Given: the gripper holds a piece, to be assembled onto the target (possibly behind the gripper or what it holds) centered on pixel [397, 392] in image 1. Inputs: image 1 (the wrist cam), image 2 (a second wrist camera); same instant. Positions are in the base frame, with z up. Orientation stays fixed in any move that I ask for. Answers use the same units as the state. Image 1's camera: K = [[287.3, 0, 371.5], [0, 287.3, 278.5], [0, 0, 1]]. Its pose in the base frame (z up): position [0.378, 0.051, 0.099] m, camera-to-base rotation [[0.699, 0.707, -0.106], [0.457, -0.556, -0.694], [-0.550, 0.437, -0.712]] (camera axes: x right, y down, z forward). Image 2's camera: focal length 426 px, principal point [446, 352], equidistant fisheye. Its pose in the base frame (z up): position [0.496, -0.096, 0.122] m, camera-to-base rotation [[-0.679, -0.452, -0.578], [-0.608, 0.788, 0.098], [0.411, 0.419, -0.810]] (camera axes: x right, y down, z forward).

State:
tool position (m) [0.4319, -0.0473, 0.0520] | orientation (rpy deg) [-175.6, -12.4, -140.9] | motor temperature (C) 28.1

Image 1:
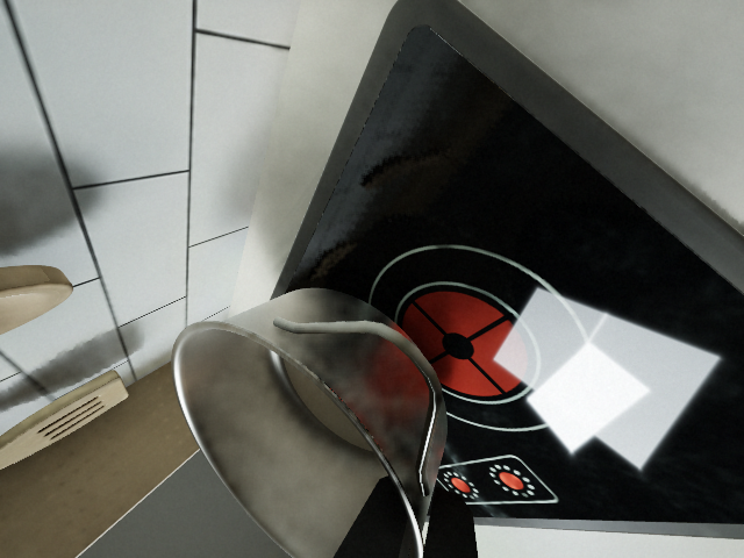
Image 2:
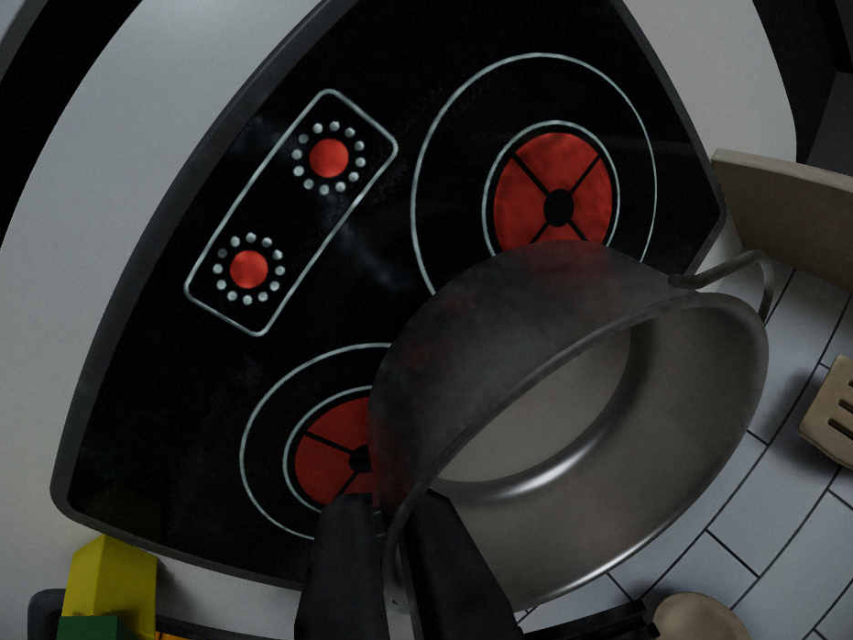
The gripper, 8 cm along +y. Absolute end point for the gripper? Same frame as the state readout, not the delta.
[0.4319, 0.0327, 0.0520]

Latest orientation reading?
[-175.6, -12.4, -140.9]
